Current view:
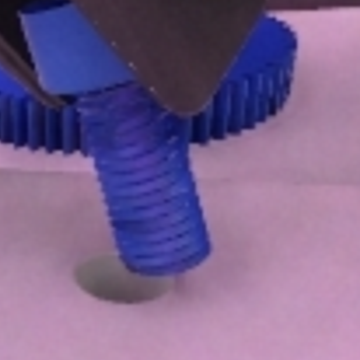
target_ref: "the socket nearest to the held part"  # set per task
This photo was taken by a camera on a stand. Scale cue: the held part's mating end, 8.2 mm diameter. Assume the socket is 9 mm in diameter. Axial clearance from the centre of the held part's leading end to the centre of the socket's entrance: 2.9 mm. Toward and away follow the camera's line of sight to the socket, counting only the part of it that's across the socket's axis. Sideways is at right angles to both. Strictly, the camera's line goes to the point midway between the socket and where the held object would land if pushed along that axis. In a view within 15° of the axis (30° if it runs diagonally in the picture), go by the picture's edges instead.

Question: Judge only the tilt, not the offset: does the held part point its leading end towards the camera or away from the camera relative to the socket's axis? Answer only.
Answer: Towards
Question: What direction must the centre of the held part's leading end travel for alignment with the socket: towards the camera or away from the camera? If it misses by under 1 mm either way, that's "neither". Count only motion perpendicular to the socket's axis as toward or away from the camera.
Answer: neither
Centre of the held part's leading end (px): [165, 255]
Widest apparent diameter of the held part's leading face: 92 px
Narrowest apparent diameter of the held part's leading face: 39 px
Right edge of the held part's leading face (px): [212, 248]
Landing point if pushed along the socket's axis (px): [163, 278]
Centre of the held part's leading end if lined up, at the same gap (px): [123, 252]
